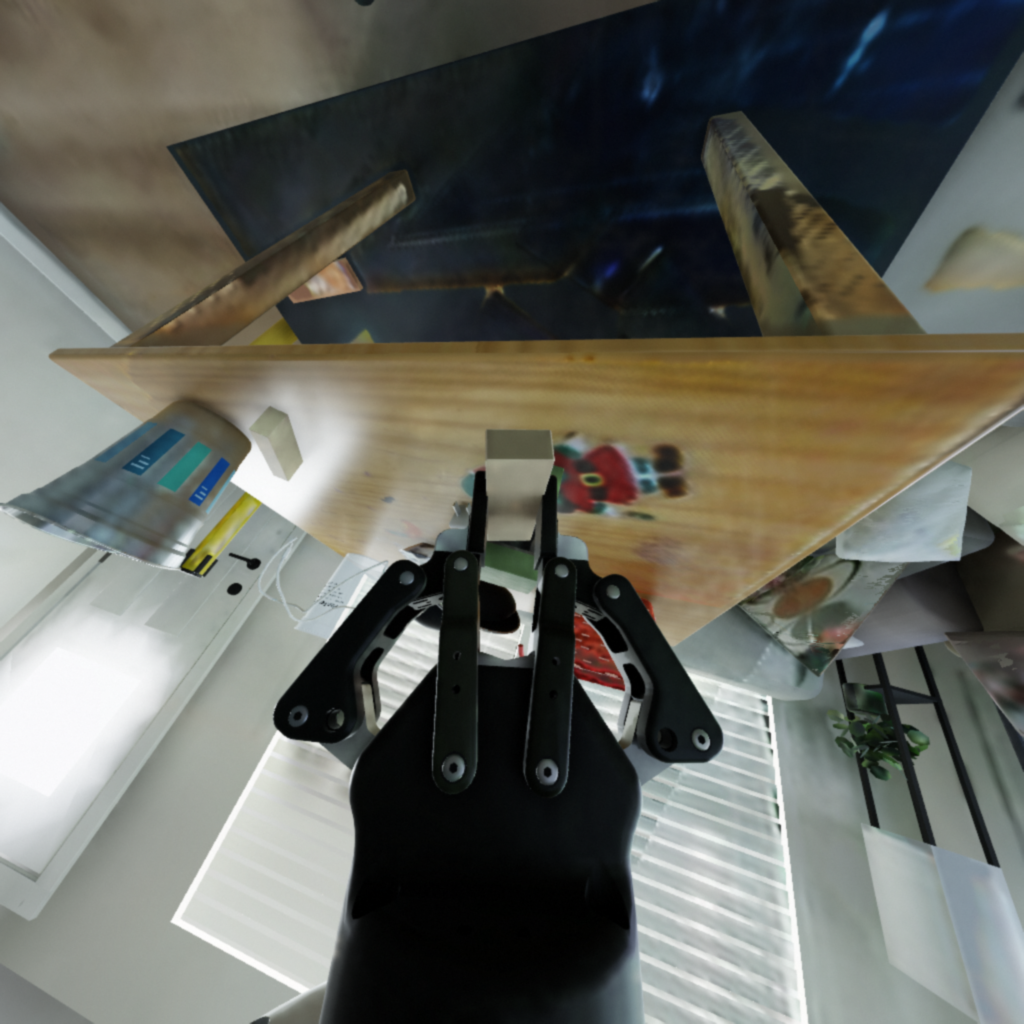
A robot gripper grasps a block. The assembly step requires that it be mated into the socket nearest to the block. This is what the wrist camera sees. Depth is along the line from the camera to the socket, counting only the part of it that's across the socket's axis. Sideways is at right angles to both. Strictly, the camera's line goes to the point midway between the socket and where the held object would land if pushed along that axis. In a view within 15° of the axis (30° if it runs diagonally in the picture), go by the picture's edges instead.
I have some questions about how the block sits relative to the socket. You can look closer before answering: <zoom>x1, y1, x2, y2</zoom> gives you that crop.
<zoom>440, 450, 600, 610</zoom>
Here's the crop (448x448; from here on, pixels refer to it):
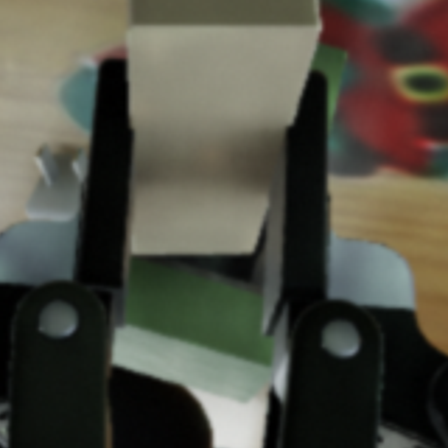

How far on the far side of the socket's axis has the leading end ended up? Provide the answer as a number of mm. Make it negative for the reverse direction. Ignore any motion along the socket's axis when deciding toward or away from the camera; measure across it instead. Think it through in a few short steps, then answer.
Leading end at [192, 222], socket at [213, 236]
Gap along the axis ≈ 9.5 mm
Pushed straight in, it lands at [184, 240]
Its miss has a component of 15.2 px to the near side
Scale that way ≈ 4.35 px/mm
Offset = 15.2 / 4.35 = 3.5 mm
Answer: -3.5

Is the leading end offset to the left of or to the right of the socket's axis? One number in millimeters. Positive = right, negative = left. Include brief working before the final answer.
Leading end at [192, 222], socket at [213, 236]
Gap along the axis ≈ 9.5 mm
Pushed straight in, it lands at [184, 240]
Its miss has a component of 25.0 px left
Scale that way ≈ 4.77 px/mm
Offset = 25.0 / 4.77 = 5.2 mm
Answer: -5.2

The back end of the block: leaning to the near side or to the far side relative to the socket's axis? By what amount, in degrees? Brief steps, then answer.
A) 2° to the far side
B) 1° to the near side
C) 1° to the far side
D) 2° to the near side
Leading end at [192, 222]
50 mm back along its center line: [209, 89]
If it were straight, that would be at [243, 90]
The difference has a component of 11.7 px to the near side
At about 5.53 px/mm, that's 11.7 / 5.53 = 2.1 mm
Its back end leans asin(2.1 / 50) = 2° that way, so its leading end points to the far side
Answer: D

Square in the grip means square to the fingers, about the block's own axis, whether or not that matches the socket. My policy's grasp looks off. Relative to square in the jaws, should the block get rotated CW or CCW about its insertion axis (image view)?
CW

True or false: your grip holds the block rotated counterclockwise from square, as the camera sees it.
True

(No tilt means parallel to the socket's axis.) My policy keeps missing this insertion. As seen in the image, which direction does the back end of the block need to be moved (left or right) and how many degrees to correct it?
Right, 6 degrees

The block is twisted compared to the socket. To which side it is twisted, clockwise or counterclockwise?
Counterclockwise

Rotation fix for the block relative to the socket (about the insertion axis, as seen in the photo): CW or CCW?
CW
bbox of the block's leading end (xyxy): [131, 190, 254, 256]
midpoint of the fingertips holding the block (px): [210, 92]
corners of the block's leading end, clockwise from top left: [131, 191], [249, 190], [254, 254], [131, 256]
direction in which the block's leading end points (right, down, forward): [-0.06, 0.45, 0.89]
